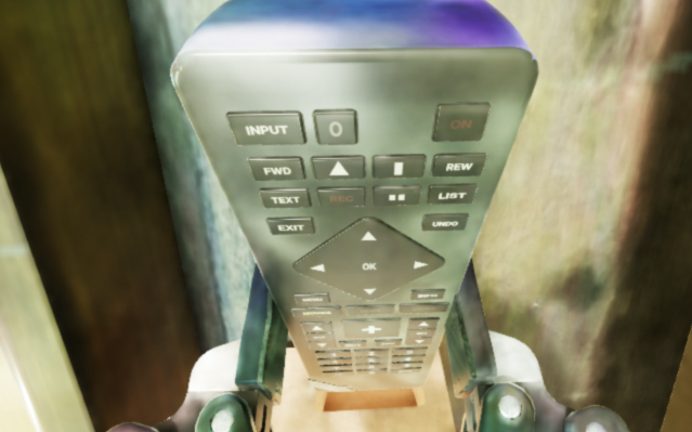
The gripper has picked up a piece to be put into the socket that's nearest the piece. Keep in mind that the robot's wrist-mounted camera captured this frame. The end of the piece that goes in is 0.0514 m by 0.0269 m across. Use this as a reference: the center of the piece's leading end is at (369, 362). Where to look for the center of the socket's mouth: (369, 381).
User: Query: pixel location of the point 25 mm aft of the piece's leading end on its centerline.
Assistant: (368, 343)

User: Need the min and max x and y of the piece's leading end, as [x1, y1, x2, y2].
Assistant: [318, 334, 420, 392]

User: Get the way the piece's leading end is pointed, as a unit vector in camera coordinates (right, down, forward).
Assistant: [-0.01, 0.61, 0.79]

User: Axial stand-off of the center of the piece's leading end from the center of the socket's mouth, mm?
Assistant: 17.3 mm

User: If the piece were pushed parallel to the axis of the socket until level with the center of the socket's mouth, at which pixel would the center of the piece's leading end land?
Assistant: (369, 381)

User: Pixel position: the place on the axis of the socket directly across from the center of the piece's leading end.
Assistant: (369, 361)

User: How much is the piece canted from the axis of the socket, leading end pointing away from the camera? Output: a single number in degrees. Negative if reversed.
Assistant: 16

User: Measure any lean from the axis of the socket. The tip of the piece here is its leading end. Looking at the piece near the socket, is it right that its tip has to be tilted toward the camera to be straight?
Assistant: Yes
